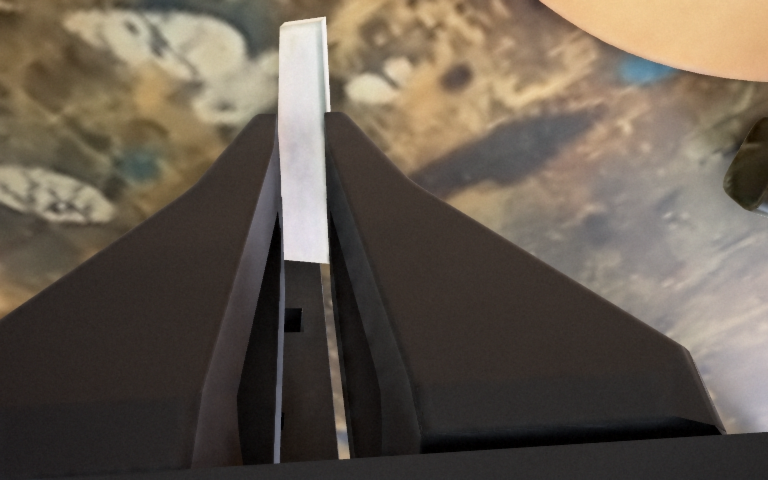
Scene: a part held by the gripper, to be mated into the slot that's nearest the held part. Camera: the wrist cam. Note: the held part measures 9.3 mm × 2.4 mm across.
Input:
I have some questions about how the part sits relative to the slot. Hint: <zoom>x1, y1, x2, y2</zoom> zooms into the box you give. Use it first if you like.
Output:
<zoom>70, 40, 420, 390</zoom>
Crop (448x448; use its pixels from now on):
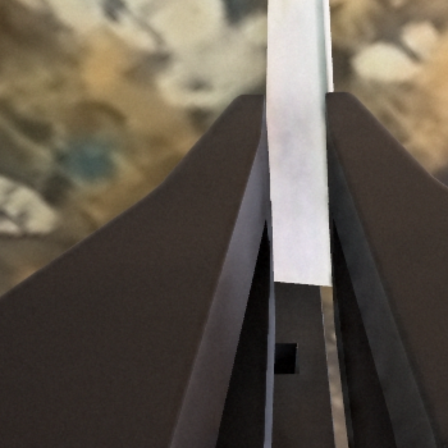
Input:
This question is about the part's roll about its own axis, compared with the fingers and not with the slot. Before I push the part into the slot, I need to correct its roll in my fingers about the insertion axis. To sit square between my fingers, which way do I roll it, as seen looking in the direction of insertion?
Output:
Counterclockwise
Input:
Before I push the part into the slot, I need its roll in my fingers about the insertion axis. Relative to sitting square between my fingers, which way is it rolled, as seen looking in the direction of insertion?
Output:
Clockwise
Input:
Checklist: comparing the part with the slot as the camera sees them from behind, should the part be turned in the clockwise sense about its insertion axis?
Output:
No
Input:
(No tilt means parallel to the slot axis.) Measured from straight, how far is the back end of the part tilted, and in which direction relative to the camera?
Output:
13°, away from the camera
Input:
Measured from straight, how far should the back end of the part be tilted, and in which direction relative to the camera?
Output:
13°, toward the camera
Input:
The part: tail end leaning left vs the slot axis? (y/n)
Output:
Yes
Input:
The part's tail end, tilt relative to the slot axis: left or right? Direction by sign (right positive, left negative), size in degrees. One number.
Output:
-5
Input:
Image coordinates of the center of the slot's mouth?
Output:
[250, 358]
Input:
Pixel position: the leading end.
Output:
[303, 279]
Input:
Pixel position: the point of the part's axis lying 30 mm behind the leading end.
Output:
[298, 41]
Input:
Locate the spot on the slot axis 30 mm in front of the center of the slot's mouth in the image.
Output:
[258, 179]
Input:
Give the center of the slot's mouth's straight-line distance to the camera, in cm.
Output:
14.7 cm
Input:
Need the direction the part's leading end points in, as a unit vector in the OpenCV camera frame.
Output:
[-0.03, 0.87, 0.50]
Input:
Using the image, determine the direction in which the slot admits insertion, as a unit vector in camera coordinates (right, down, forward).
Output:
[-0.12, 0.73, 0.67]
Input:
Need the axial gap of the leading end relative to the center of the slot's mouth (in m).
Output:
0.0151 m
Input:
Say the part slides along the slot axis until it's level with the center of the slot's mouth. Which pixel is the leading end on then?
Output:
[295, 362]
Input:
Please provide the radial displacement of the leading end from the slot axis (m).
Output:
0.0058 m
